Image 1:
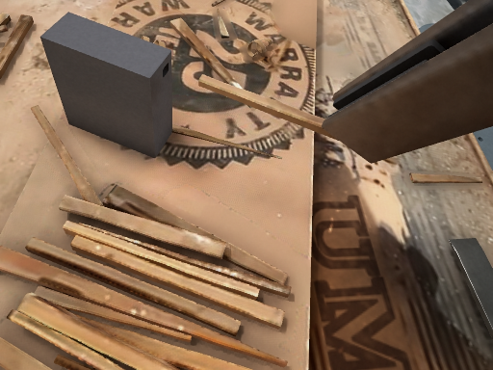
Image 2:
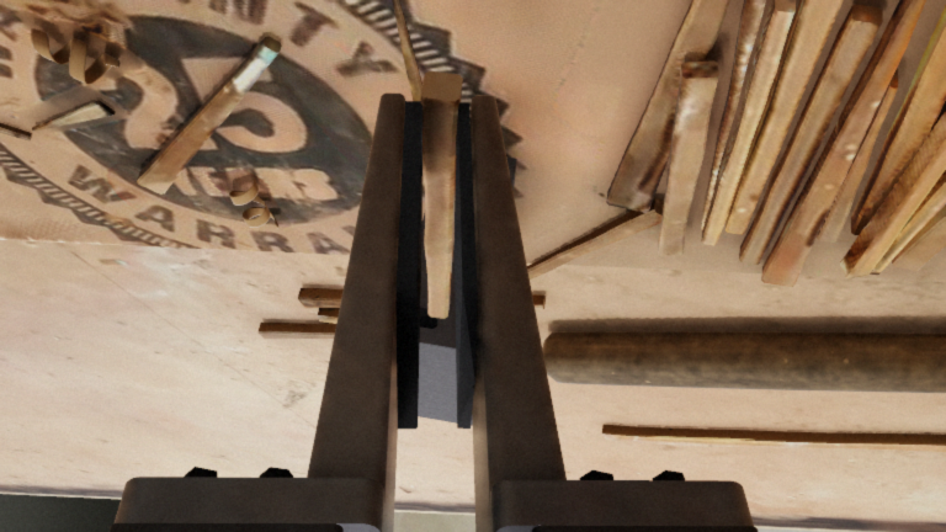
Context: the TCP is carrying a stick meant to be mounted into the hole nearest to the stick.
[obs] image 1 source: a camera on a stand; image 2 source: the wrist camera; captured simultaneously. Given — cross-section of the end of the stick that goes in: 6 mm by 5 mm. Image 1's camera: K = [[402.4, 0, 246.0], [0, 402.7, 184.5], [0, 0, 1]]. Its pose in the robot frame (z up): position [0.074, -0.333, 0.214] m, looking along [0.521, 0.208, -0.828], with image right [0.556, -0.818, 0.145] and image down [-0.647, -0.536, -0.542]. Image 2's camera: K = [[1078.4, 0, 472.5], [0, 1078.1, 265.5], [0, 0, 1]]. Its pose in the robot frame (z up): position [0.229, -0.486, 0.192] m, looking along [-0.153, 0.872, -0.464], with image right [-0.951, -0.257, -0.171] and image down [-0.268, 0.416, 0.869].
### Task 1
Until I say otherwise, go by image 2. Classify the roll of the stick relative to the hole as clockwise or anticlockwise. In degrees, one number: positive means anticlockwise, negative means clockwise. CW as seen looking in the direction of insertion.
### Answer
1.6
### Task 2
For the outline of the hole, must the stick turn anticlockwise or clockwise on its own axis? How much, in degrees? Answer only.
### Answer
1.6° clockwise
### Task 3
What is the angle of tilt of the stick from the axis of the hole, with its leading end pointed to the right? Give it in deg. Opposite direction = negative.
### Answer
-0.6
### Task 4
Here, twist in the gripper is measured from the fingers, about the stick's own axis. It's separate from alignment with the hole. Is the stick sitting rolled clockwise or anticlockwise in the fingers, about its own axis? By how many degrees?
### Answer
8.7° clockwise
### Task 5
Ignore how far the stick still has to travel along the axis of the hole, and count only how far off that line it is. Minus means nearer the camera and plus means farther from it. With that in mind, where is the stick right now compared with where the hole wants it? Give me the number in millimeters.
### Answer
-7.6 mm
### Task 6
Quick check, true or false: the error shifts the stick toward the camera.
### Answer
True
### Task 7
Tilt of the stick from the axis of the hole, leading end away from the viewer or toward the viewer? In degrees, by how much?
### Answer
0.7° away
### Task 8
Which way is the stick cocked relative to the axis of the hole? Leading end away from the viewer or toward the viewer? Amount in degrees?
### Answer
0.7° away
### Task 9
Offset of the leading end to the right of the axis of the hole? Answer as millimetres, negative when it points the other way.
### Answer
3.3
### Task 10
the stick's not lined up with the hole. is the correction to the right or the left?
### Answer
to the left
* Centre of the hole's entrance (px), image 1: (165, 69)
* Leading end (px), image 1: (200, 80)
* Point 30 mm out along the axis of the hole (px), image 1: (221, 90)
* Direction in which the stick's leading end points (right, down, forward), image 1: [-0.92, -0.37, 0.09]
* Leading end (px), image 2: (438, 309)
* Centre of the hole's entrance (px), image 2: (426, 318)
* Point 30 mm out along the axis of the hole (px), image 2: (423, 265)
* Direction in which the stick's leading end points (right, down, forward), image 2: [-0.03, 0.46, 0.89]
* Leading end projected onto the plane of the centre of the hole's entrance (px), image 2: (439, 343)
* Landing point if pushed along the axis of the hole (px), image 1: (160, 65)
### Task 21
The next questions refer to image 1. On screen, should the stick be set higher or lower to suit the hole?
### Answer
lower
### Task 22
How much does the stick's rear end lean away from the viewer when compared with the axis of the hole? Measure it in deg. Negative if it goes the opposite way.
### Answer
-1.0
